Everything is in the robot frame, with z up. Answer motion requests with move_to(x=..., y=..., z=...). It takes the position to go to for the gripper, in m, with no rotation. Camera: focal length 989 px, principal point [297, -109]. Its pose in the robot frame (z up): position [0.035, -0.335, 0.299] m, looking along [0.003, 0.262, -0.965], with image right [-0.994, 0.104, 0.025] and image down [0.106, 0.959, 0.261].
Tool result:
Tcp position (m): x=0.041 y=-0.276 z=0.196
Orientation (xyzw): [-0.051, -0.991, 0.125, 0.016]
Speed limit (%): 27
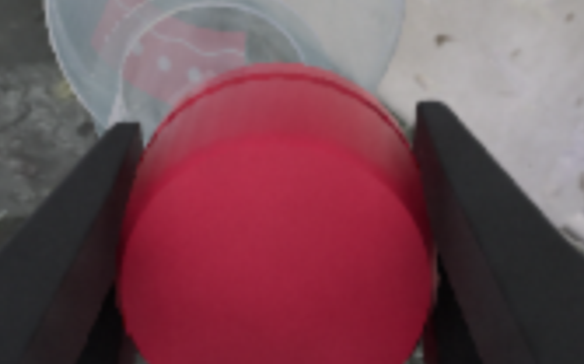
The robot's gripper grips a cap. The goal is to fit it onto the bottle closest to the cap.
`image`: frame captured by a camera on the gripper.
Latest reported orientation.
[-0.051, -0.991, 0.125, 0.016]
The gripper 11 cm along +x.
move_to(x=0.151, y=-0.276, z=0.196)
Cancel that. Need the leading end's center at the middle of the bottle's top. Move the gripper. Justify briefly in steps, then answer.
Now at x=0.041 y=-0.276 z=0.196
Move by x=0.009 y=-0.001 z=-0.007
x: 0.041 + 0.009 = 0.050
y: -0.276 - 0.001 = -0.277
z: 0.196 - 0.007 = 0.189
Answer: move_to(x=0.050, y=-0.277, z=0.189)
